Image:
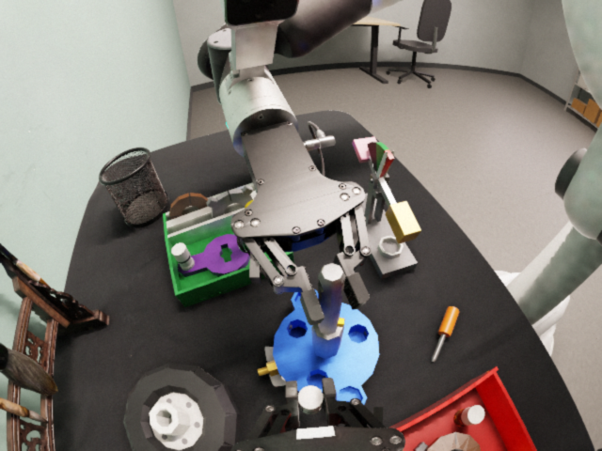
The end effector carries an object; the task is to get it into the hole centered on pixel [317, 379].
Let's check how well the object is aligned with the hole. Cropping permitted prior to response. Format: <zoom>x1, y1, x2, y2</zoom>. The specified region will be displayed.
<zoom>260, 321, 390, 451</zoom>
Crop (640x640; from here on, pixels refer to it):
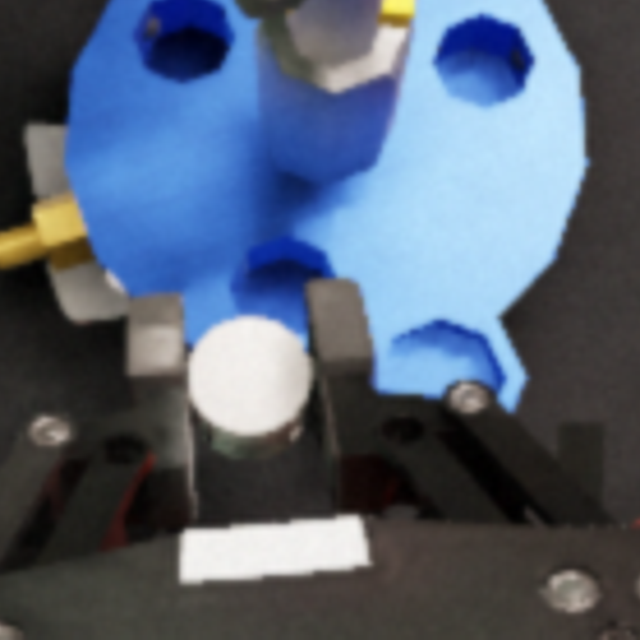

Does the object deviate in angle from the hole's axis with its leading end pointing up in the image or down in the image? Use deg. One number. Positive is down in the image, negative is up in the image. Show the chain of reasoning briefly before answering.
Leading end at (250, 408)
30 mm back along its center line: (249, 376)
If it were straight, that would be at (246, 387)
The difference has a component of 10.8 px up in the image
At about 6.58 px/mm, that's 10.8 / 6.58 = 1.6 mm
Its top leans asin(1.6 / 30) = 3° that way, so its leading end points down in the image
Final answer: +3

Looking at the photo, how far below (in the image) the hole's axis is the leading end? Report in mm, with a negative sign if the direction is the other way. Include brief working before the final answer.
Leading end at (250, 408), hole at (284, 287)
Gap along the axis ≈ 17.1 mm
Pushed straight in, it lands at (252, 418)
Its miss has a component of 130.6 px down in the image
Scale that way ≈ 5.33 px/mm
Offset = 130.6 / 5.33 = 24.5 mm
Final answer: +24.5

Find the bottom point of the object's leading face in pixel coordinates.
(251, 460)

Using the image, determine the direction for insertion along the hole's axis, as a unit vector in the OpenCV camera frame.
[0.05, 0.68, 0.73]
